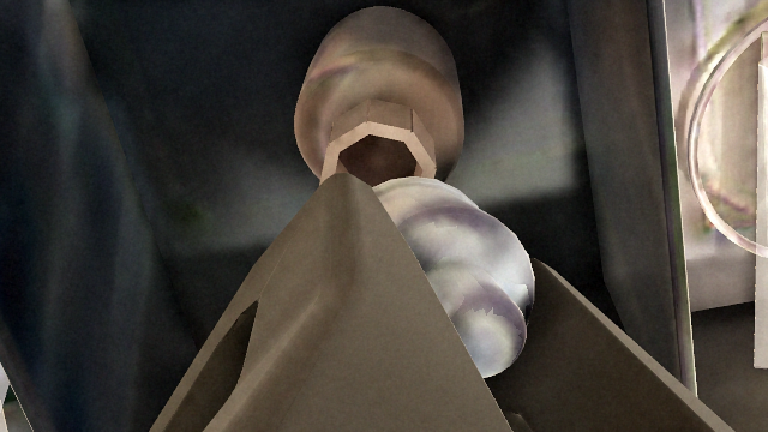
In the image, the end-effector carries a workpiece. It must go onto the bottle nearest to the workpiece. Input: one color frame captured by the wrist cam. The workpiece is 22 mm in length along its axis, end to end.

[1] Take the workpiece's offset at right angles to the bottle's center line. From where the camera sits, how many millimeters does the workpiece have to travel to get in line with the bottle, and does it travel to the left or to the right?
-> 3.4 mm, to the left

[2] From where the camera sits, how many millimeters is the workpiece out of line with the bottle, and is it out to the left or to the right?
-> 3.4 mm, to the right

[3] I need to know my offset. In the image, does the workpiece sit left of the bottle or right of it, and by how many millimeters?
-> Right of it, 3.4 mm

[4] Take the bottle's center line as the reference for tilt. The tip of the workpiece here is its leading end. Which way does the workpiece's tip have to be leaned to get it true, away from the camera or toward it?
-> Toward

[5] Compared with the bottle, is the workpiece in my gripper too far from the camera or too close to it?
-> It's too far from the camera.

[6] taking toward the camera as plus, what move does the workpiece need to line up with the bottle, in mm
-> +2.7 mm

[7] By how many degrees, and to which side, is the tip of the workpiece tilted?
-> 14.3° to the left

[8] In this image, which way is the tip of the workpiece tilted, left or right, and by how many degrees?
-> Left, 14.3 degrees
